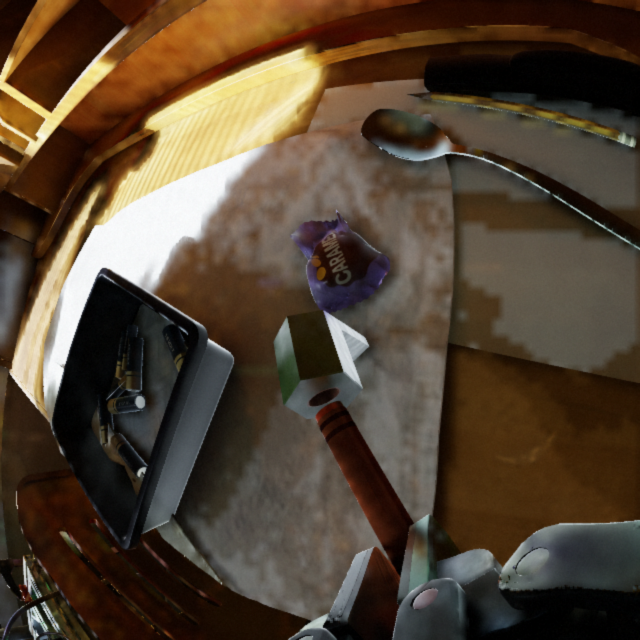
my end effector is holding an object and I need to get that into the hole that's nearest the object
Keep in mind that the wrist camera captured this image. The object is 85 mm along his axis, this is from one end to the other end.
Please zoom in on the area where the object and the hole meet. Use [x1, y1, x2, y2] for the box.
[240, 370, 410, 540]
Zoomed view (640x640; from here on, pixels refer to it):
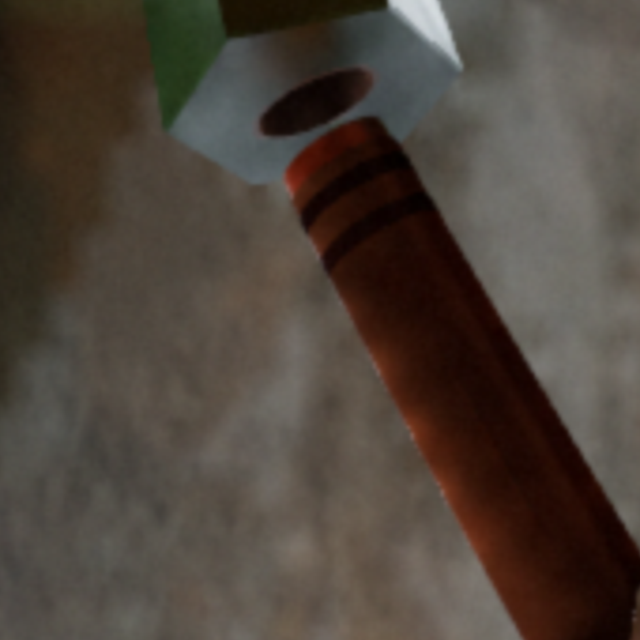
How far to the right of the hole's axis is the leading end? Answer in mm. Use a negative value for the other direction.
0.3
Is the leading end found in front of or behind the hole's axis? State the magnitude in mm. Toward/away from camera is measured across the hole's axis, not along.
Behind, 1.6 mm
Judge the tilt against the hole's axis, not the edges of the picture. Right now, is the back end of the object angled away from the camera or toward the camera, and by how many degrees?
Away from the camera, 3 degrees
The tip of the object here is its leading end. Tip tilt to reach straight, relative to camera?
3° away from the camera.
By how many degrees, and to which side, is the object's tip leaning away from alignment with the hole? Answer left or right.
12 degrees, left
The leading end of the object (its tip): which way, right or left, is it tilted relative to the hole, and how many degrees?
Left, 12°
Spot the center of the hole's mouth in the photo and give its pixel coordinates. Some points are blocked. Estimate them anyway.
[315, 104]
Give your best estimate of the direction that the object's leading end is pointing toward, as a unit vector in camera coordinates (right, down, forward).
[-0.40, -0.63, 0.67]
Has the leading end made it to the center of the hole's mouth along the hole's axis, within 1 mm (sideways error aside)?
No
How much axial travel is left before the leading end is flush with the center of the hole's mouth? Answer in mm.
4.3 mm
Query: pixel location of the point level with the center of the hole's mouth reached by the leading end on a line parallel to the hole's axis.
[320, 112]
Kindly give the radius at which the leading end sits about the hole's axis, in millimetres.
1.7 mm
